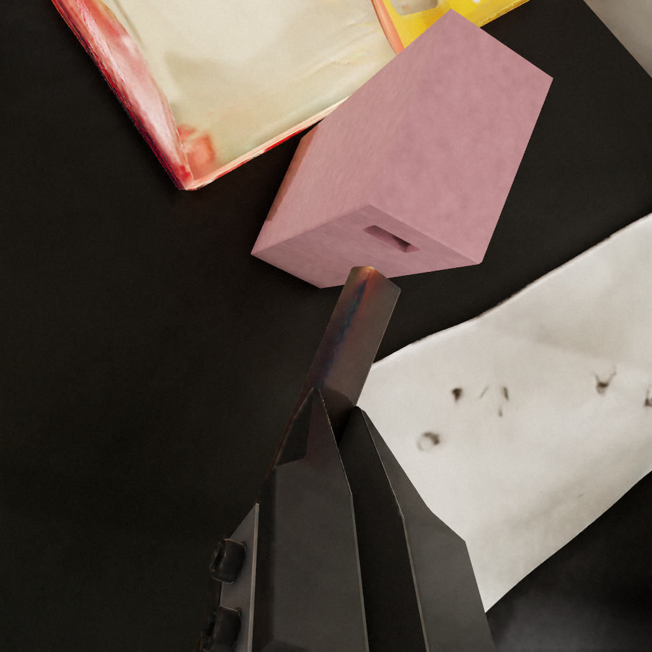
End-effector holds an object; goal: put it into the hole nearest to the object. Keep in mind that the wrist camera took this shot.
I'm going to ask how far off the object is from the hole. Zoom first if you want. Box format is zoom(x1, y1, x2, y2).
zoom(200, 150, 480, 430)
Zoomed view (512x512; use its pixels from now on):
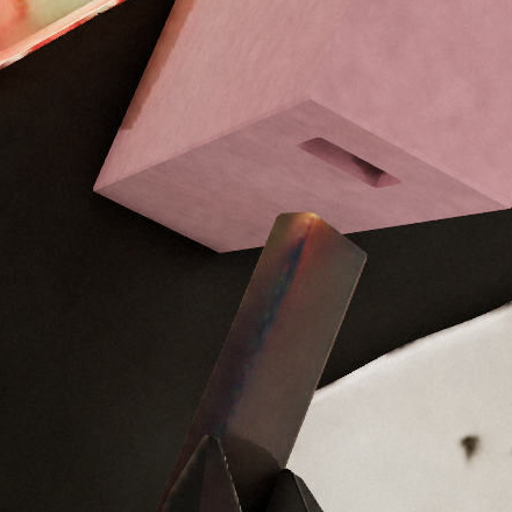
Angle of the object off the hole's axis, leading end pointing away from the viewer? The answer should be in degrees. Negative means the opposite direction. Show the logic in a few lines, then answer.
Leading end at (324, 232)
20 mm back along its center line: (259, 394)
If it were straight, that would be at (256, 397)
The difference has a component of 1.8 px toward the viewer
At about 0.79 px/mm, that's 1.8 / 0.79 = 2.3 mm
Its back end leans asin(2.3 / 20) = 7° that way, so its leading end points away from the viewer
Answer: +7
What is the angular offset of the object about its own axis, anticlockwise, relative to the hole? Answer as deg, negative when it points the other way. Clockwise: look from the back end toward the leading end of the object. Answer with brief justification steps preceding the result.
Across its leading end, its midline runs from (294, 209) to (352, 253)
Matched to the hole, that would run from (286, 211) to (361, 252)
So it's rolled about 18° clockwise
Answer: -18
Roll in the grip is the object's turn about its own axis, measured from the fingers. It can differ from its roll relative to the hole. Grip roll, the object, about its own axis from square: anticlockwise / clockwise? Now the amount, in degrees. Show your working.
Across its leading end, its midline runs from (294, 209) to (352, 253)
Square in the fingers, that would run from (286, 211) to (361, 252)
So it's rolled about 18° clockwise
Answer: 18° clockwise
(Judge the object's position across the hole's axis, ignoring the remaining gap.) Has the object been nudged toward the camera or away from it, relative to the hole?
Away from it
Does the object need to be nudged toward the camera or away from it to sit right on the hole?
Toward it
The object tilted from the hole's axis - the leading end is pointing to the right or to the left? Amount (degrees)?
0°
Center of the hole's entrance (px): (349, 163)
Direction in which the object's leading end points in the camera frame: [0.37, -0.90, 0.25]
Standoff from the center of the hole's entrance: 7.5 mm
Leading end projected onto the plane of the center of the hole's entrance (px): (348, 172)
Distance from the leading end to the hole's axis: 3.2 mm
